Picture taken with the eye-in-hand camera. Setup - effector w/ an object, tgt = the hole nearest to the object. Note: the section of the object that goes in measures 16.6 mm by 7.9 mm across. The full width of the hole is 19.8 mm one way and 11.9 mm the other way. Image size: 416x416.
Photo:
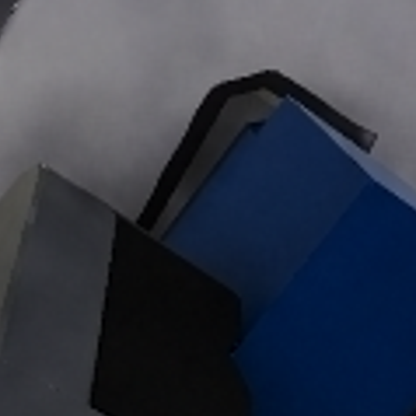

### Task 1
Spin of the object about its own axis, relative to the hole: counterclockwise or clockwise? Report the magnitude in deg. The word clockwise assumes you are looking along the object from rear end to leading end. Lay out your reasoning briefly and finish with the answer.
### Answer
Across its leading end, its midline runs from (178, 286) to (298, 129)
Matched to the hole, that would run from (184, 289) to (292, 126)
So it's rolled about 4° clockwise
Answer: clockwise, 4 degrees
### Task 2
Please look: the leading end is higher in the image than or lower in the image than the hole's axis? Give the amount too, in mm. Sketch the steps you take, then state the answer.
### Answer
Leading end at (237, 209), hole at (242, 205)
Gap along the axis ≈ 4.6 mm
Pushed straight in, it lands at (228, 203)
Its miss has a component of 2.7 px up in the image
Scale that way ≈ 11.28 px/mm
Offset = 2.7 / 11.28 = 0.2 mm
Answer: higher, 0.2 mm
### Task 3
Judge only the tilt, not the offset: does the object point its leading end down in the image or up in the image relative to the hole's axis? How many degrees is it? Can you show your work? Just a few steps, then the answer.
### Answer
Leading end at (237, 209)
20 mm back along its center line: (301, 321)
If it were straight, that would be at (289, 249)
The difference has a component of 74.7 px down in the image
At about 15.47 px/mm, that's 74.7 / 15.47 = 4.8 mm
Its rear end leans asin(4.8 / 20) = 14° that way, so its leading end points up in the image
Answer: up, 14 degrees
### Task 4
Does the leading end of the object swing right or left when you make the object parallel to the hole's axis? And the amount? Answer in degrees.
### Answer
right, 3 degrees
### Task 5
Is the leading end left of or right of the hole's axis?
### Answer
left
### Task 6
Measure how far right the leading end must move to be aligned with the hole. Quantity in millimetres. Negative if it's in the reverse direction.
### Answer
1.2
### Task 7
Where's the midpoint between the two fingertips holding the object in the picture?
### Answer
(225, 368)
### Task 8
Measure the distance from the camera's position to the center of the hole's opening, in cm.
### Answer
8.4 cm
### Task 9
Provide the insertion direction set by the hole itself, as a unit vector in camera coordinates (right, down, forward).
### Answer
[-0.16, -0.14, 0.98]
